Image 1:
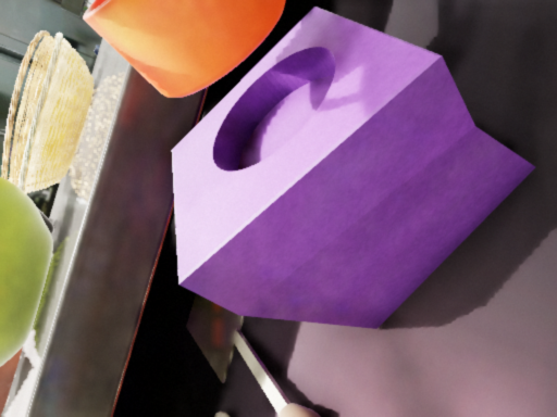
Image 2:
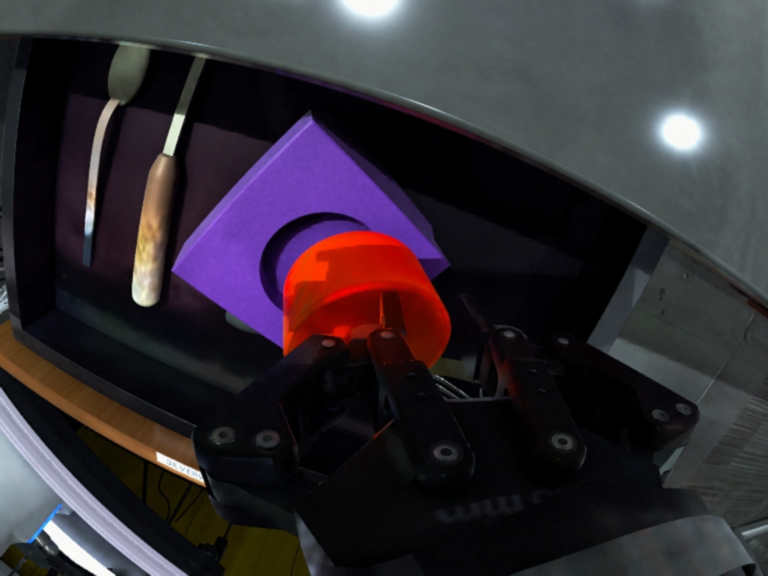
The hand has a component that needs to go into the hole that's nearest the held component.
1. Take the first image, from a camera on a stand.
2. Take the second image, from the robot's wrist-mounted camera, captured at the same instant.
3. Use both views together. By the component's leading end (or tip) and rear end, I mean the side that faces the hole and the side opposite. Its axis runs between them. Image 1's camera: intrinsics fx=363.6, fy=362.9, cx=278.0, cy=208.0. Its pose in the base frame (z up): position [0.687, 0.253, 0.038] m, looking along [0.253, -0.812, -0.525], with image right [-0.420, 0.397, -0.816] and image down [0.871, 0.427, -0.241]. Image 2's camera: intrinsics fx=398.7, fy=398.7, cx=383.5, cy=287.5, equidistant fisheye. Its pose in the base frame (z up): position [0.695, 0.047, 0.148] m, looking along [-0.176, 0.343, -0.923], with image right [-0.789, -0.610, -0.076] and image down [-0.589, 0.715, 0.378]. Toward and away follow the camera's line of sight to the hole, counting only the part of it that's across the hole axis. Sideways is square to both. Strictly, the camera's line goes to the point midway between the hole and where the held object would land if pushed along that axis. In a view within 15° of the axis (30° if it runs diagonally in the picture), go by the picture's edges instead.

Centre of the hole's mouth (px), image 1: [268, 106]
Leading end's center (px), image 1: [222, 45]
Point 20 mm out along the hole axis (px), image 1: [231, 67]
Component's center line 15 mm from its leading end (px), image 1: [195, 8]
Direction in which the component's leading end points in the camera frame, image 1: [0.52, 0.56, 0.64]
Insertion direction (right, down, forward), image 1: [0.63, 0.52, 0.58]
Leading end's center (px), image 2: [353, 287]
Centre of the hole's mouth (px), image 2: [323, 271]
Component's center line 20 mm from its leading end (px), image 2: [362, 322]
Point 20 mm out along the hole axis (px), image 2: [327, 296]
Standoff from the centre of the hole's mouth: 24.4 mm
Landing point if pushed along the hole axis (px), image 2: [346, 257]
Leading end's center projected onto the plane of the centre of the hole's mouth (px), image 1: [265, 92]
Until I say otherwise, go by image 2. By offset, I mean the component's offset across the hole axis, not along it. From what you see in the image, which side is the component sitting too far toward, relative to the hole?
The right
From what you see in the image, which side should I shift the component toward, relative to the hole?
The left
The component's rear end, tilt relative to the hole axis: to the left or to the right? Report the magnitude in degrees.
Right, 1 degree
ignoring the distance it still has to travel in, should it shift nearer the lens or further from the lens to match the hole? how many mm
further from the lens, 5.1 mm
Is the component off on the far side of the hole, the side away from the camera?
No
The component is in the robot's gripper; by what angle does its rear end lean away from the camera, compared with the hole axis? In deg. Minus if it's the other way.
+7
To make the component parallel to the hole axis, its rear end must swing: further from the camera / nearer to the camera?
Nearer
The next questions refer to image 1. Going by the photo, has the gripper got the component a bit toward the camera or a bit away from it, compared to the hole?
A bit away from the camera, 12.1 mm.
